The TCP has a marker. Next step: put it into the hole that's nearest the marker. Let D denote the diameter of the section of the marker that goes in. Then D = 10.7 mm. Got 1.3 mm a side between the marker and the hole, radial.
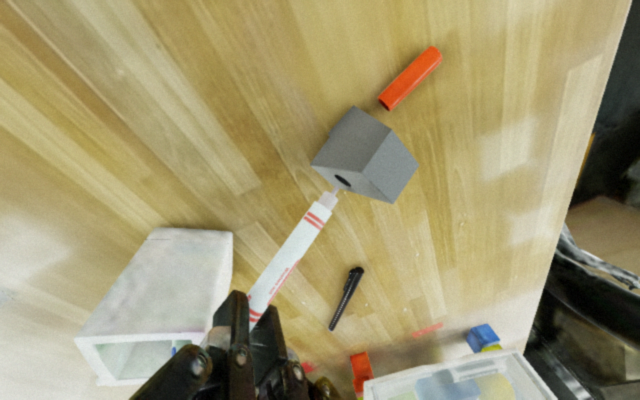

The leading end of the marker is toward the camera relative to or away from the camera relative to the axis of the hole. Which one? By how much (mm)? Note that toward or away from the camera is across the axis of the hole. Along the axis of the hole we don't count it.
Hard to tell from this view: probably between 0.0 mm and 12.0 mm away. I'd look again from closer, or from another side.
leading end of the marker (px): (338, 186)
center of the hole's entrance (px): (342, 180)
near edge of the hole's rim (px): (344, 178)
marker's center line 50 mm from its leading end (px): (294, 248)
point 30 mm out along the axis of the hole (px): (316, 217)
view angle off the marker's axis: 76 degrees
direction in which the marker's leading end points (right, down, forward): [0.58, -0.80, 0.15]
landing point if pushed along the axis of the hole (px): (341, 181)
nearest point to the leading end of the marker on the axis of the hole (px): (339, 186)
